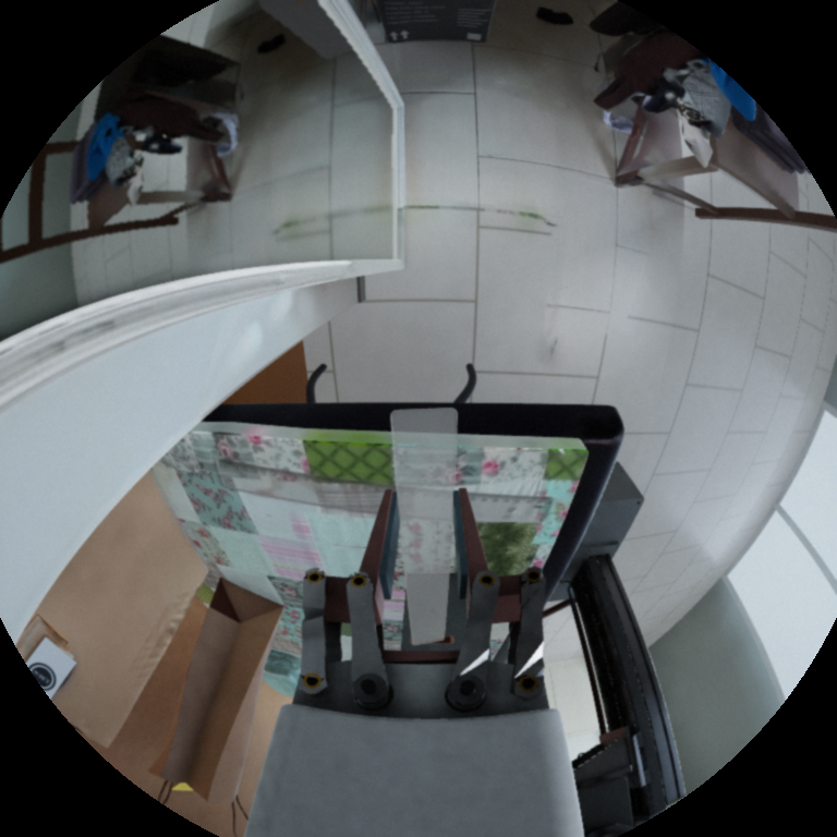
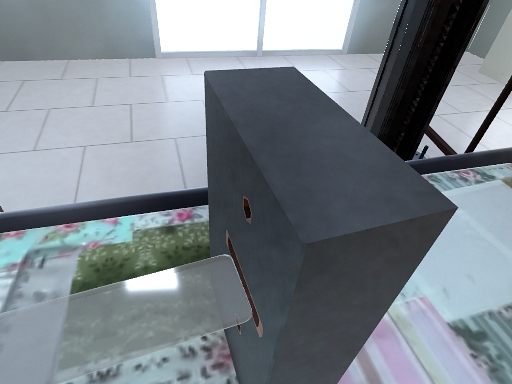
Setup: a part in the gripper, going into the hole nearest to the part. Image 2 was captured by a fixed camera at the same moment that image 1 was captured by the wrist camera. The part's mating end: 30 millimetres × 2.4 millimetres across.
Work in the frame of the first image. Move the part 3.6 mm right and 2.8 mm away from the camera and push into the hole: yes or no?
No. Tilt the part's rear end 5° towards the camera, pivoting on its leading end. Twist it 13° clockwise, as seen from its rear end. Then make that move, and guide it straight in.

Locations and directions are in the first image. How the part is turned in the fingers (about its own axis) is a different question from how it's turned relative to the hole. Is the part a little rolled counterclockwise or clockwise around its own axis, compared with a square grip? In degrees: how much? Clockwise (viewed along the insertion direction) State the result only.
Counterclockwise, 12°
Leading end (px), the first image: [428, 642]
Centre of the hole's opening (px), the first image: [432, 640]
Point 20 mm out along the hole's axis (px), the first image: [431, 632]
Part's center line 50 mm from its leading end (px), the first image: [428, 616]
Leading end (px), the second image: [241, 282]
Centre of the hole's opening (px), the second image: [241, 278]
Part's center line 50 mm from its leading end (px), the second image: [75, 330]
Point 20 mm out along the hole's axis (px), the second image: [182, 293]
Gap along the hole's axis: 1.3 mm
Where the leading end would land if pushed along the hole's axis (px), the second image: [245, 281]
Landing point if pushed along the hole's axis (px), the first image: [428, 642]

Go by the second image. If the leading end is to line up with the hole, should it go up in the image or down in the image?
Up

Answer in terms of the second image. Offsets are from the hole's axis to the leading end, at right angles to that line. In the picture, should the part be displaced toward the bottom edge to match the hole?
No
